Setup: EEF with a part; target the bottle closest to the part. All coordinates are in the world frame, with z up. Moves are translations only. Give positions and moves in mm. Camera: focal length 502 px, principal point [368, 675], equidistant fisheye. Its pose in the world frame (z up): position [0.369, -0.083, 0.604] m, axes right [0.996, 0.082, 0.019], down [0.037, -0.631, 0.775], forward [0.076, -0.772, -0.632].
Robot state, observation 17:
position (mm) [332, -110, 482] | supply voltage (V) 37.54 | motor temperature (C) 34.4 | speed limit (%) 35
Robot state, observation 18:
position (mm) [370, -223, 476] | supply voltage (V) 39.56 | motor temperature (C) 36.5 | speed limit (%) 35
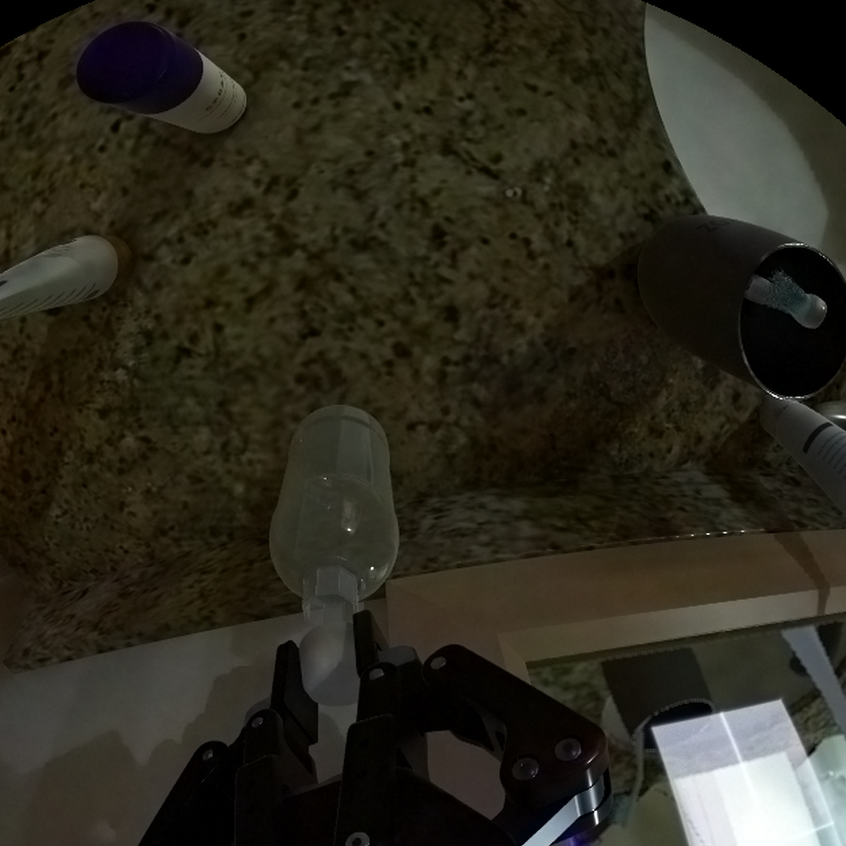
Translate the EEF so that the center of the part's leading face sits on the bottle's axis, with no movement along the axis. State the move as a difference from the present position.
[-3, 5, 0]
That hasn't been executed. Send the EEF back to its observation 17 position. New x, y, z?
[332, -110, 482]
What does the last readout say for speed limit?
35%
